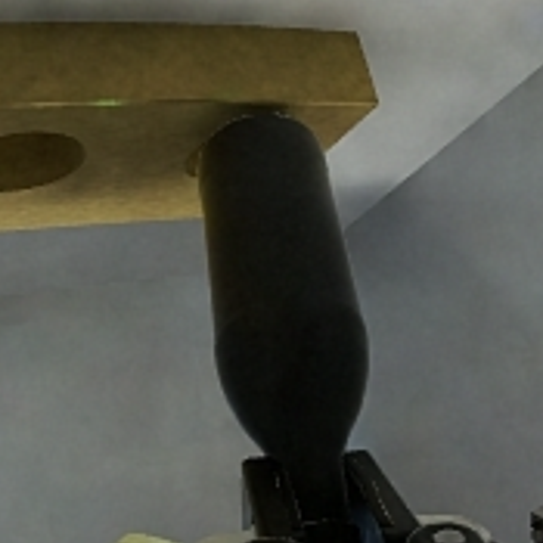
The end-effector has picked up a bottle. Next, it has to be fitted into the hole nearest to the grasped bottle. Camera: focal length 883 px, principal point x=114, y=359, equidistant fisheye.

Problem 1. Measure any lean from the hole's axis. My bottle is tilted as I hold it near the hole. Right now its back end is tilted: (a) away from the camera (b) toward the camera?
b

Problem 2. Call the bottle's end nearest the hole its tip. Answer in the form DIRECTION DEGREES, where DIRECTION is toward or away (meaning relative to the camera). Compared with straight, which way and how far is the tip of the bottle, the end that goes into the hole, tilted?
away 27

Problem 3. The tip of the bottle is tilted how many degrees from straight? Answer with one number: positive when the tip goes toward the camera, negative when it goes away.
-27°

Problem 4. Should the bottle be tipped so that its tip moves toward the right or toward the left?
Its tip should move toward the left.

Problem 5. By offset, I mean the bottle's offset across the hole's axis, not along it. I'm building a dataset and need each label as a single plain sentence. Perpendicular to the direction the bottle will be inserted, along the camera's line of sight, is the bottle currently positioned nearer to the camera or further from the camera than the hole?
It is positioned nearer to the camera.

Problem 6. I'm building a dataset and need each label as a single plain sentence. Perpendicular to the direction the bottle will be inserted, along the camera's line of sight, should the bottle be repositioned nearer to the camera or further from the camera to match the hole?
It should be repositioned further from the camera.

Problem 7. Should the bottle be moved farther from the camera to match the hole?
Yes

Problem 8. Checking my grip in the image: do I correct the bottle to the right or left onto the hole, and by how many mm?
Left, 3.4 mm
